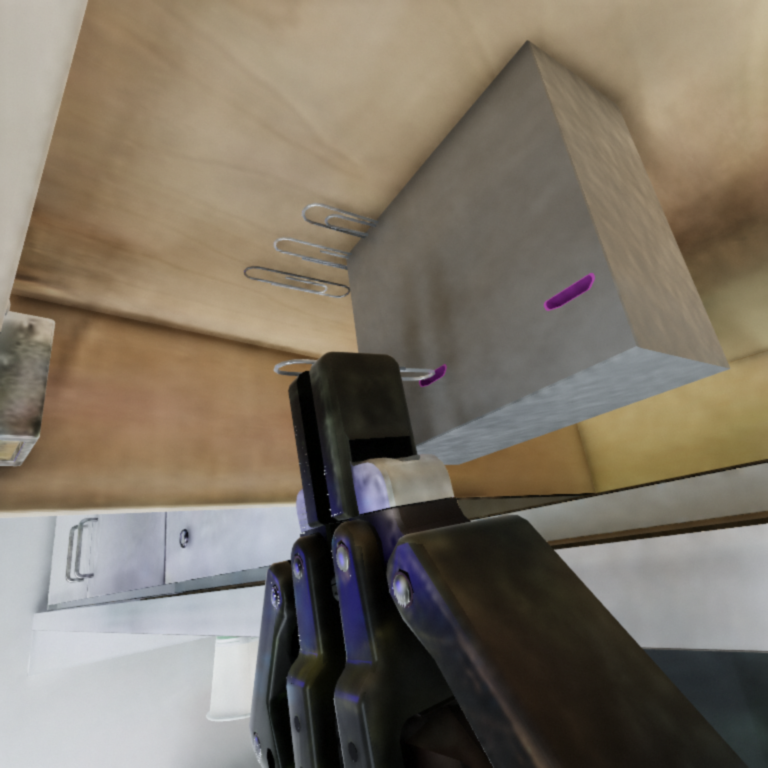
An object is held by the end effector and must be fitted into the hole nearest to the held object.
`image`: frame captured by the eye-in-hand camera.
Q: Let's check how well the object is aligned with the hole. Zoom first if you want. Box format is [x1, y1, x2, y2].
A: [370, 340, 470, 440]
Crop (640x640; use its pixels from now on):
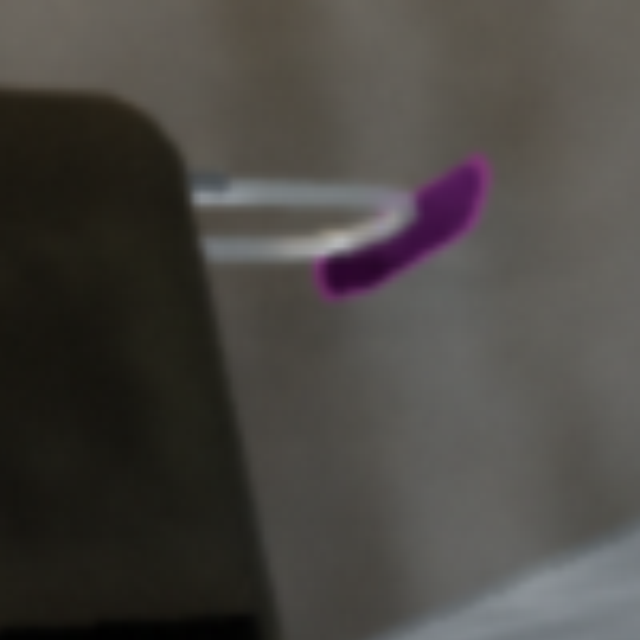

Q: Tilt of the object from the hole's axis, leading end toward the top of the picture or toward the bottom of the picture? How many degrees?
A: 3° up

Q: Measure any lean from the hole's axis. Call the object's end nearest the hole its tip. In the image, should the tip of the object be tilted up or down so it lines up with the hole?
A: down

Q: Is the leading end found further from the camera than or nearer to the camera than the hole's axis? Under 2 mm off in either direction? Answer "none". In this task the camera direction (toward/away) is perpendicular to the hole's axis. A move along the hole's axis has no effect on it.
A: none

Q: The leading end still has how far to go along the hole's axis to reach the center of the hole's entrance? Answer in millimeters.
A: 1 mm

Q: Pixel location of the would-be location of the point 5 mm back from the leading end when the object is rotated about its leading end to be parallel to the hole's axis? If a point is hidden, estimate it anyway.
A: (306, 218)

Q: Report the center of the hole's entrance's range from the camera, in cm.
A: 13.8 cm

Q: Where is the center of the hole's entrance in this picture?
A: (401, 237)

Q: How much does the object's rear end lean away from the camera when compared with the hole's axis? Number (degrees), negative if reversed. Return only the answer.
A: -1

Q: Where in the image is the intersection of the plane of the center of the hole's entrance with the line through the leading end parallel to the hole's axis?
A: (408, 230)

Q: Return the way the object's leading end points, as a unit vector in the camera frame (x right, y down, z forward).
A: [0.83, 0.02, 0.56]

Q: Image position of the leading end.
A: (393, 228)
